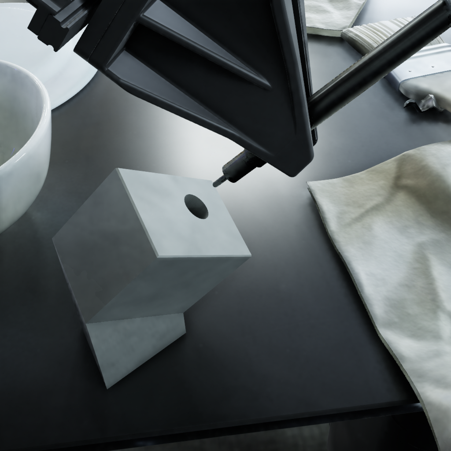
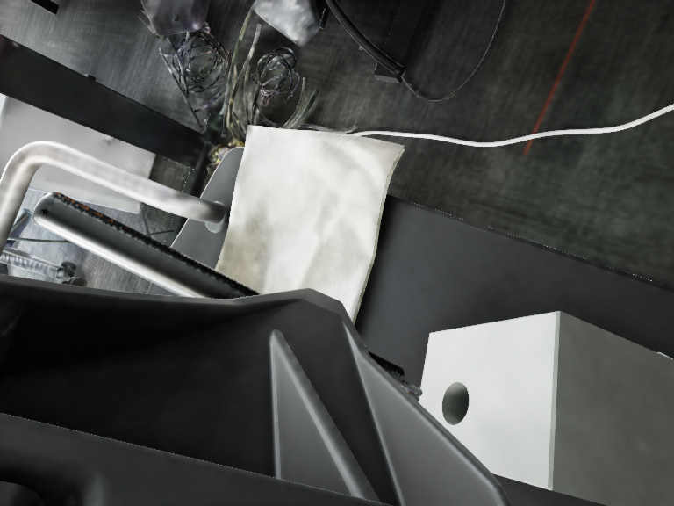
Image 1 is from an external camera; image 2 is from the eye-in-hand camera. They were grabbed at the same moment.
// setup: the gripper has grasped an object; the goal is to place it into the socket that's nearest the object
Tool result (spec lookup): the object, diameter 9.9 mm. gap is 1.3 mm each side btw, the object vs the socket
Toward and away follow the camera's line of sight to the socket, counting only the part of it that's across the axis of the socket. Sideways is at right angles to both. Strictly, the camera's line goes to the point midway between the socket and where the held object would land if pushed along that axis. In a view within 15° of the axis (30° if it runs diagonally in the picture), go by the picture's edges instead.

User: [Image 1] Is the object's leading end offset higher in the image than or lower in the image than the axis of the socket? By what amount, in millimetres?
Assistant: Higher, 1.3 mm
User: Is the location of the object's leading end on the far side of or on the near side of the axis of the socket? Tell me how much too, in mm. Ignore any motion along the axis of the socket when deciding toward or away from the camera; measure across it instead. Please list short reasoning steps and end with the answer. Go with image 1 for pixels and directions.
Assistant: Image 1: leading end at [213, 186], socket at [196, 206]
Image 2: leading end at [421, 394], socket at [454, 403]
Let g be the gap along the axis, d the offset away from image 1's camera, and s the offset downward in image 1
s ≈ -1.3 mm
In image 1 it looks 10.4 mm out along the axis: 0.86 g + 0.51 d = 10.4
In image 2 it looks 0.4 mm across the axis (down is positive): 0.61 d - 0.79 s = 0.4
Solving: g = 12.7 mm, d = -1.0 mm
So: Near side, 1.0 mm
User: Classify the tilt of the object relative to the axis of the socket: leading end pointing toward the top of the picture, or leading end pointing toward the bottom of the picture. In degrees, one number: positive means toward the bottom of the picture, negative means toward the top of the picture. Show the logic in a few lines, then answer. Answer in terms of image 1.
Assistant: Leading end at [213, 186]
50 mm back along its center line: [310, 113]
If it were straight, that would be at [304, 99]
The difference has a component of 14.4 px toward the bottom of the picture
At about 2.87 px/mm, that's 14.4 / 2.87 = 5.0 mm
Its rear end leans asin(5.0 / 50) = 6° that way, so its leading end points toward the top of the picture
So: -6
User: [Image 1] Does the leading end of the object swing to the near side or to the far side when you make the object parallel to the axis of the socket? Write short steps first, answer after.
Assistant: If it were straight, the object would be seen about 62° from end-on
It's seen about 57° from end-on
Its rear end leans 62 - 57 = 5° to the near side, so its leading end points to the far side
So: Near side
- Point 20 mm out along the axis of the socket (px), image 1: [228, 176]
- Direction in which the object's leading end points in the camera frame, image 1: [-0.68, 0.47, 0.56]
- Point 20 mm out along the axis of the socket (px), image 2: [397, 384]
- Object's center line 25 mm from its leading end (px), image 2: [348, 357]
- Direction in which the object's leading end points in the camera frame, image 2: [0.85, 0.48, 0.24]
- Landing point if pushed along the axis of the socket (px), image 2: [457, 405]
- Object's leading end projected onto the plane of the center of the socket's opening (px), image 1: [193, 205]
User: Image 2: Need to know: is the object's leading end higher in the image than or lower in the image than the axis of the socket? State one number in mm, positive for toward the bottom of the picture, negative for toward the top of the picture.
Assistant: 0.4
